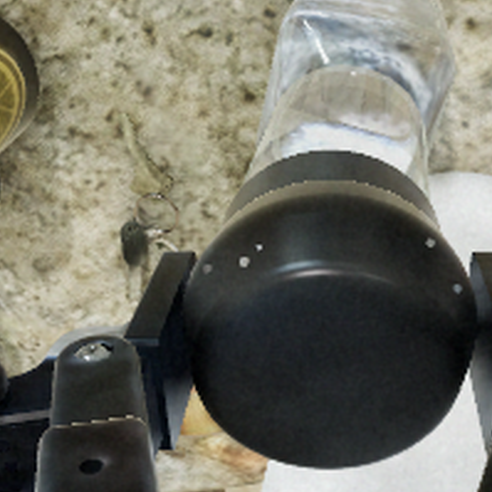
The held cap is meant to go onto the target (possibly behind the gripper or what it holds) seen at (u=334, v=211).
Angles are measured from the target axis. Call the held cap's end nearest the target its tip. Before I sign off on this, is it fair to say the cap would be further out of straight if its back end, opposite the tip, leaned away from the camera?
No

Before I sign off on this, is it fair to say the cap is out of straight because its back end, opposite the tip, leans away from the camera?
No

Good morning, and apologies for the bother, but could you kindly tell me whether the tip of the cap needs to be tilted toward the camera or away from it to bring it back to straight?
Toward

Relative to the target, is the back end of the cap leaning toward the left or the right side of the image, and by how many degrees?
Toward the right side, 5 degrees

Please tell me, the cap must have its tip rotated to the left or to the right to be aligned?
To the right.
